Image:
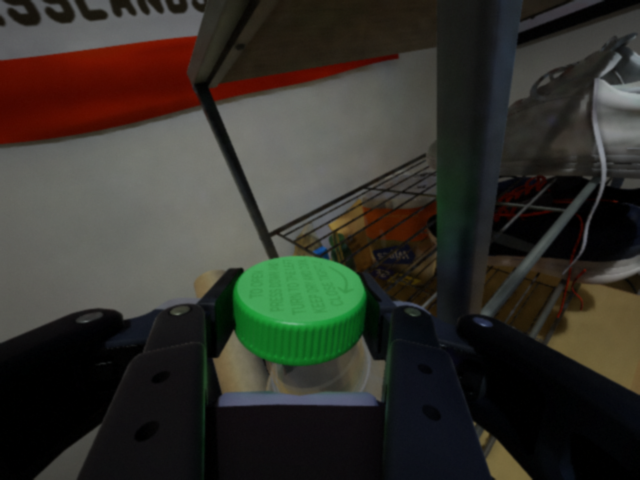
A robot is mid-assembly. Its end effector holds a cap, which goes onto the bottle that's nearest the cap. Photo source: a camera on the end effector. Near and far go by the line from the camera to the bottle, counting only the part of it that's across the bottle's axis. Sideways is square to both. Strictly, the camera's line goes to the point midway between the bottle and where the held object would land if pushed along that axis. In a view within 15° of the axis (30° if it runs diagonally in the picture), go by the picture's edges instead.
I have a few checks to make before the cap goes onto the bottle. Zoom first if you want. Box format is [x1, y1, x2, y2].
[160, 220, 420, 480]
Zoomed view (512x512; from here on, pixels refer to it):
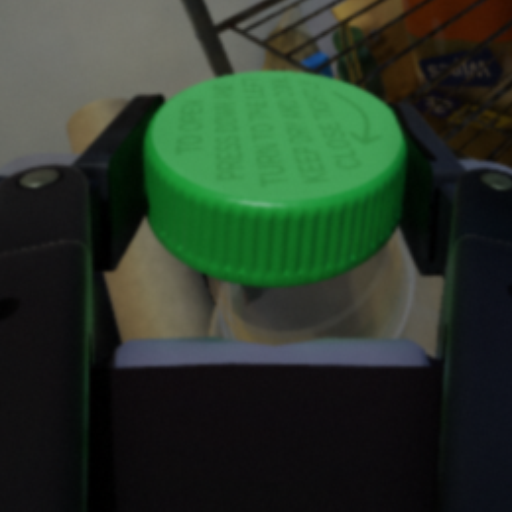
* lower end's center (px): (277, 181)
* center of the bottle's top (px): (298, 233)
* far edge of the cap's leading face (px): (250, 120)
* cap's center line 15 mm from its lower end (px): (279, 126)
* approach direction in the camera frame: [0.24, 0.85, 0.47]
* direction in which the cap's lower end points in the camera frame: [-0.07, 0.94, 0.33]

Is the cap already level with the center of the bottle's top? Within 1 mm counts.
no
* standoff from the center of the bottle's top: 20.4 mm
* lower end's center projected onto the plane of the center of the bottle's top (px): (299, 235)
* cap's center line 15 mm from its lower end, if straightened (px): (258, 134)

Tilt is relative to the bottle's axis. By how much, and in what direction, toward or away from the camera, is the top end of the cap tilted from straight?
3° away from the camera

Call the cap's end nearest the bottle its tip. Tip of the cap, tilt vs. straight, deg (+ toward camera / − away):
3°

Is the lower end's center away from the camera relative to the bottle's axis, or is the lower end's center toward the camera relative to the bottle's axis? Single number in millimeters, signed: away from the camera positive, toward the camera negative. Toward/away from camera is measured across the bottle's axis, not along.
-0.6

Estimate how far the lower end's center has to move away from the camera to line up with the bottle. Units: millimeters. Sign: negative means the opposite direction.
+0.6

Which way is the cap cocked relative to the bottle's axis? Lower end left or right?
left
